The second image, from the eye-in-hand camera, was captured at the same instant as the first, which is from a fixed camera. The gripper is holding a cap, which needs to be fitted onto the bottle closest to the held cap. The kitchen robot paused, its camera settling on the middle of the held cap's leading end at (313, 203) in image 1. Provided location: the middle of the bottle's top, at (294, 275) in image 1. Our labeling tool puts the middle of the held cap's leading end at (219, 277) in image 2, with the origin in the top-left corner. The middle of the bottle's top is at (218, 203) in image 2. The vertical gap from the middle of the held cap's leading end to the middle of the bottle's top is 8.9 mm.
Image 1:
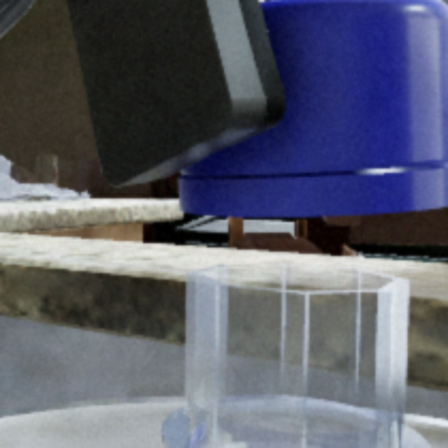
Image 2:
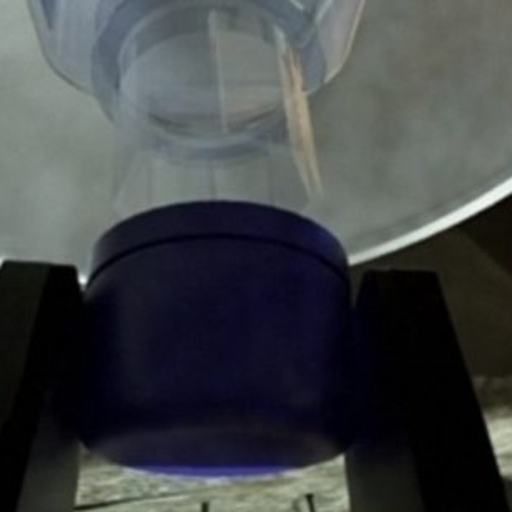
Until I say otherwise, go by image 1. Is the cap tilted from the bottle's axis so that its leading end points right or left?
right
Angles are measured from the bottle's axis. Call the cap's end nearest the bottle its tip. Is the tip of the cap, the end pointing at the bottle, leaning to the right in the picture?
Yes
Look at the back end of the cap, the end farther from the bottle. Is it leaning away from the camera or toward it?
Toward it
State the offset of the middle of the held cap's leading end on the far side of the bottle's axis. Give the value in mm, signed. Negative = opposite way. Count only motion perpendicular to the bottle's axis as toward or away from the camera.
-2.2
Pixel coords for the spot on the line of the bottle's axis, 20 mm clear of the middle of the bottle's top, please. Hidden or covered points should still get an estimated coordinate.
(296, 111)
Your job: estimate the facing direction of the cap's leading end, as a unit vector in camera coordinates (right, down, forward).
[0.06, 1.00, 0.08]
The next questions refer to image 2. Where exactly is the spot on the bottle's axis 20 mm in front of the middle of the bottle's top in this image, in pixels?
(229, 352)
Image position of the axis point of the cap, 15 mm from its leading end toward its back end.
(218, 394)
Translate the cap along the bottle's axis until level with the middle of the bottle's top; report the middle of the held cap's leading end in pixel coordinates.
(214, 217)
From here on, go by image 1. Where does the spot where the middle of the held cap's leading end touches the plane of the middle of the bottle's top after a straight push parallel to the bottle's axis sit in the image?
(312, 278)
